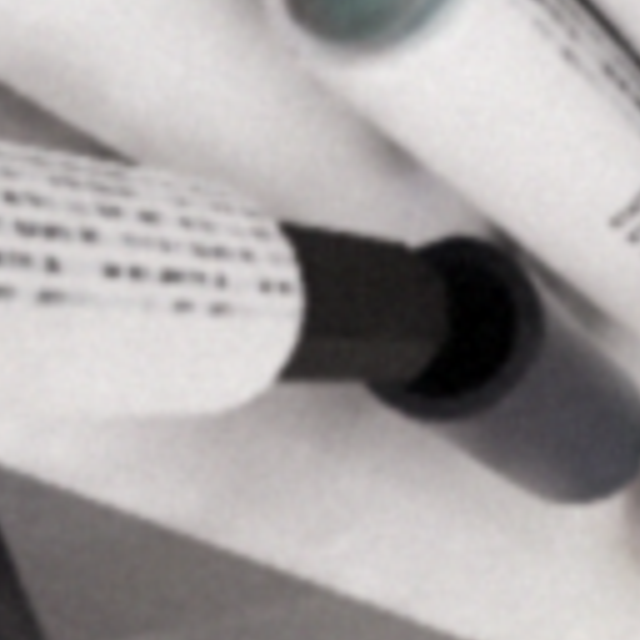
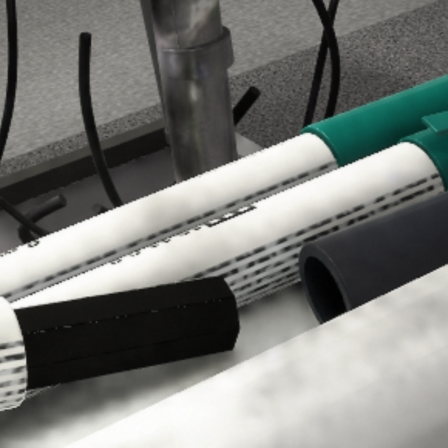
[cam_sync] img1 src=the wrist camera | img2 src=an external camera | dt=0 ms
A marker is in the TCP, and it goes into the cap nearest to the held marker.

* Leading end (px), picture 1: (377,311)
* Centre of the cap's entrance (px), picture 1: (441,326)
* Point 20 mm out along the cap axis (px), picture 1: (364,263)
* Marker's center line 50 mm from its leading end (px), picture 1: (120,287)
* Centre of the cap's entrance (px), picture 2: (327,295)
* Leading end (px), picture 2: (220,312)
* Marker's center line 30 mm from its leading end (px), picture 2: (58,342)
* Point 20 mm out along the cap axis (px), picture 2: (228,335)
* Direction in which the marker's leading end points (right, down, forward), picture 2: [0.91, -0.11, 0.40]
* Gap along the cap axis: 20.5 mm
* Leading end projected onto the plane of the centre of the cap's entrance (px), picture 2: (323,271)
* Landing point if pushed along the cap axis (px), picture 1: (456,372)
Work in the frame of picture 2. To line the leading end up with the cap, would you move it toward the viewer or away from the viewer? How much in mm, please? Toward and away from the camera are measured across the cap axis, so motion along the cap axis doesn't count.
Away, 2.9 mm
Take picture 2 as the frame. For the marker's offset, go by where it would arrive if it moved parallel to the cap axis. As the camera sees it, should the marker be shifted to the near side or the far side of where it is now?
the far side
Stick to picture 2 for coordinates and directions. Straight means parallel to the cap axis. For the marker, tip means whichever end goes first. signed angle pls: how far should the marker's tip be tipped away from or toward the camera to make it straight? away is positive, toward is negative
-12°
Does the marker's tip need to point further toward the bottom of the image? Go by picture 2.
No
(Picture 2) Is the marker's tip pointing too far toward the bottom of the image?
Yes
